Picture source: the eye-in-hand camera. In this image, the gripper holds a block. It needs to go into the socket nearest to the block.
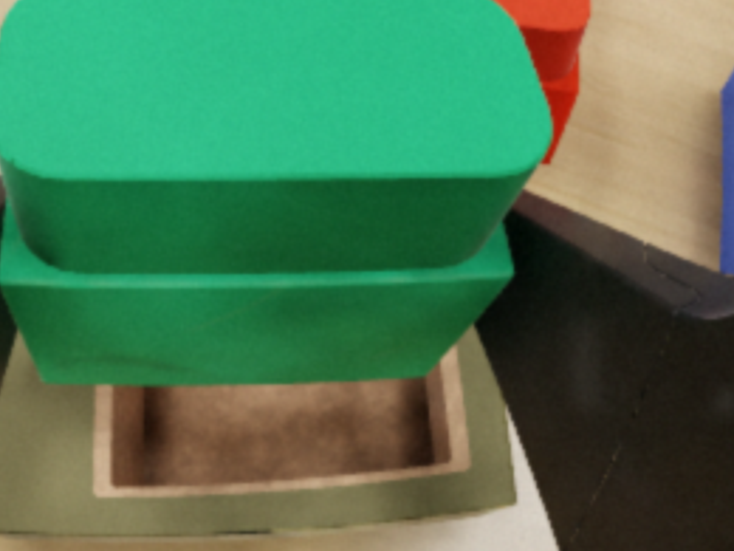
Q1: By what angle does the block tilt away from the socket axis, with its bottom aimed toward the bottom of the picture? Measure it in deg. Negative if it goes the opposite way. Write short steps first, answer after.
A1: Bottom at (235, 296)
50 mm back along its center line: (269, 112)
If it were straight, that would be at (174, 147)
The difference has a component of 29.7 px toward the top of the picture
At about 7.62 px/mm, that's 29.7 / 7.62 = 3.9 mm
Its back end leans asin(3.9 / 50) = 4° that way, so its bottom points toward the bottom of the picture
=> 4
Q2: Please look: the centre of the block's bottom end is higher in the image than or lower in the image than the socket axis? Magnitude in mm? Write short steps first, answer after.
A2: Bottom at (235, 296), socket at (274, 393)
Gap along the axis ≈ 33.2 mm
Pushed straight in, it lands at (256, 348)
Its miss has a component of 45.7 px toward the top of the picture
Scale that way ≈ 4.69 px/mm
Offset = 45.7 / 4.69 = 9.7 mm
=> higher, 9.7 mm
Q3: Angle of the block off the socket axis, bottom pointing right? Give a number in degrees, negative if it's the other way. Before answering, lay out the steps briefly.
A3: Bottom at (235, 296)
50 mm back along its center line: (269, 112)
If it were straight, that would be at (174, 147)
The difference has a component of 96.1 px right
At about 8.93 px/mm, that's 96.1 / 8.93 = 10.8 mm
Its back end leans asin(10.8 / 50) = 12° that way, so its bottom points left
=> -12
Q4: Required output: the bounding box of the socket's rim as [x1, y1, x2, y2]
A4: [110, 290, 452, 487]
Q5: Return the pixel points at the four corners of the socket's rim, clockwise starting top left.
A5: (113, 321), (430, 290), (452, 462), (110, 487)
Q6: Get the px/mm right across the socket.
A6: 4.9
